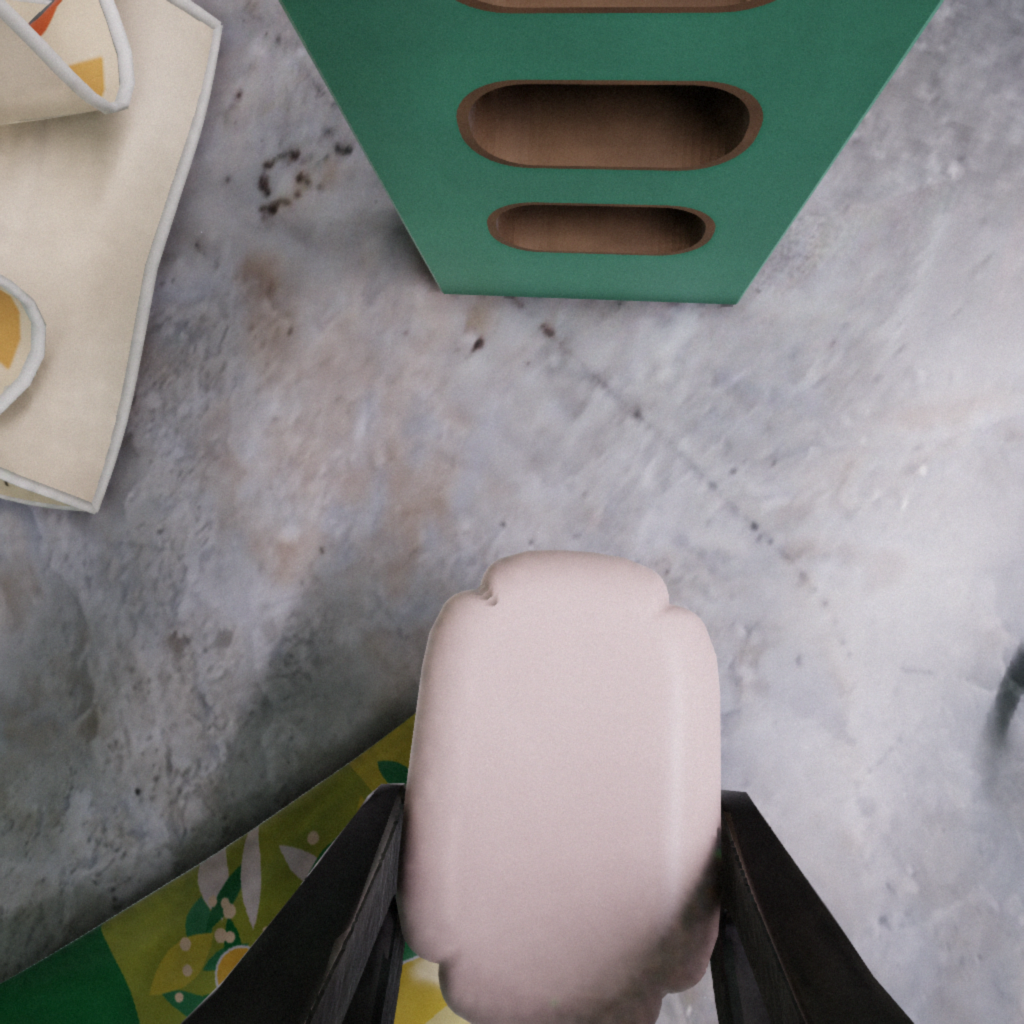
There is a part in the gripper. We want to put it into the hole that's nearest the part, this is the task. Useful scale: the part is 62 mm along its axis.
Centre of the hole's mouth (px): (605, 129)
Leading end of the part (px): (574, 555)
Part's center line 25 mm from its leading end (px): (564, 727)
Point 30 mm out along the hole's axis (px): (592, 322)
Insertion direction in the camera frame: [0.07, -1.00, 0.03]
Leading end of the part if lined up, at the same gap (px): (577, 555)
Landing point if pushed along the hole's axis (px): (603, 130)

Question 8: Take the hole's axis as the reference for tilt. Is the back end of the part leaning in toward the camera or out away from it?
toward

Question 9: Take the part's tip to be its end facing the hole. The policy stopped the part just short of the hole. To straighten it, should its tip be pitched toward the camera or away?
Its tip should be pitched toward the camera.

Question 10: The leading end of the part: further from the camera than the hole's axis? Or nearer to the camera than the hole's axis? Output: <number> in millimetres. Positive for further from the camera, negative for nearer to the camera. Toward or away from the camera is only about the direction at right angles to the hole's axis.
0.3

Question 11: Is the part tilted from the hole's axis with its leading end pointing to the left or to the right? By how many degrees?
0°
